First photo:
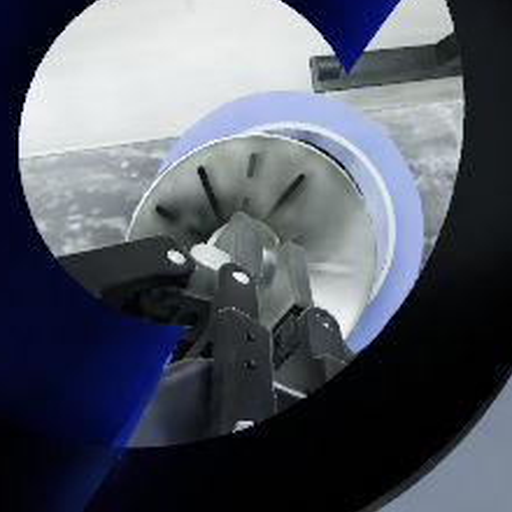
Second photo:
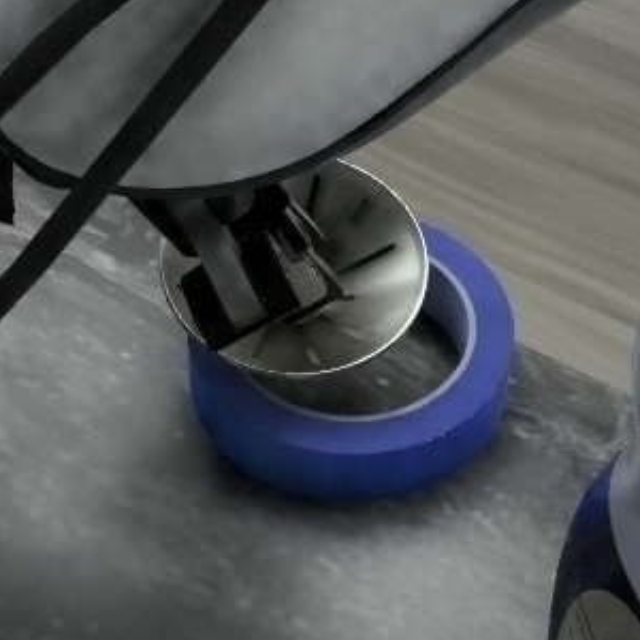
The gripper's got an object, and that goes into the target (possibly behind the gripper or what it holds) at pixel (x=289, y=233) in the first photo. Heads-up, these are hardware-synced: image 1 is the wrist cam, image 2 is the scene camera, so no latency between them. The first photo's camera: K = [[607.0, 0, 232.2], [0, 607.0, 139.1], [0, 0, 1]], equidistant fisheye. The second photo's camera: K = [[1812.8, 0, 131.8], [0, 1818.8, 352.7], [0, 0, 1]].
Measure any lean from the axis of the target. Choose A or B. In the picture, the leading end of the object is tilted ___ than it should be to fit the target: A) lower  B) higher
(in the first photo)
B
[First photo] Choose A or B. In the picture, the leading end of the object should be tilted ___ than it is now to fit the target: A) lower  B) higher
A
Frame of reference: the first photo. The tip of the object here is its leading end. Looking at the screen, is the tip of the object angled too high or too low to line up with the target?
Too high
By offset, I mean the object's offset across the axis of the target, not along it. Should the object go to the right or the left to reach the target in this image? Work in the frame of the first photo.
The right
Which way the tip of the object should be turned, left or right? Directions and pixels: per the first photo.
It should be turned to the right.
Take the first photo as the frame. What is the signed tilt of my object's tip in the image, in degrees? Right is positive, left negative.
-8.9°
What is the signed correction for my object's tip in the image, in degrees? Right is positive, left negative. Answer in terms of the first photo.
8.9°
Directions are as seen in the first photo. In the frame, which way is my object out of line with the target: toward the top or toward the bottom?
bottom
